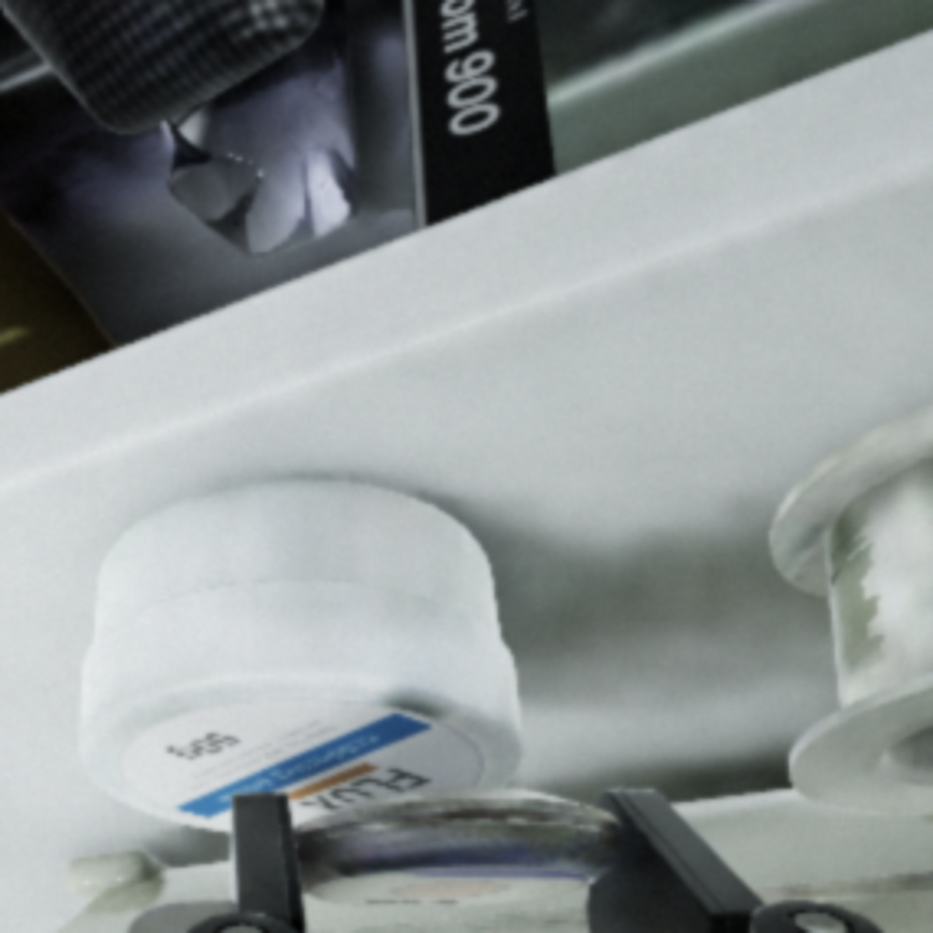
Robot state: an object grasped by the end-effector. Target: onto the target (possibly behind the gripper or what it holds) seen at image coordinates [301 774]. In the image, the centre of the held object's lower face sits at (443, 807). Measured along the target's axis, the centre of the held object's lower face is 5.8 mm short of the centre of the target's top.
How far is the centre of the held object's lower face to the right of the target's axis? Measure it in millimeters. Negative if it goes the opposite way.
18.4
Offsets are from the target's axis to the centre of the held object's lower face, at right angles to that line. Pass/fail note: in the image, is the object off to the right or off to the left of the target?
Off to the right
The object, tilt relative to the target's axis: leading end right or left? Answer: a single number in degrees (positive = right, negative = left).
-1
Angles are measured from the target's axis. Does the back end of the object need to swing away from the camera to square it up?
No
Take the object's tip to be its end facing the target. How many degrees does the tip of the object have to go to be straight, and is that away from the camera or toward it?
9°, away from the camera
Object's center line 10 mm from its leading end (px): (448, 884)
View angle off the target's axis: 68°
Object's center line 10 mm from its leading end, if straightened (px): (447, 882)
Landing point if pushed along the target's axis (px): (440, 766)
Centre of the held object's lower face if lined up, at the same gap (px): (301, 815)
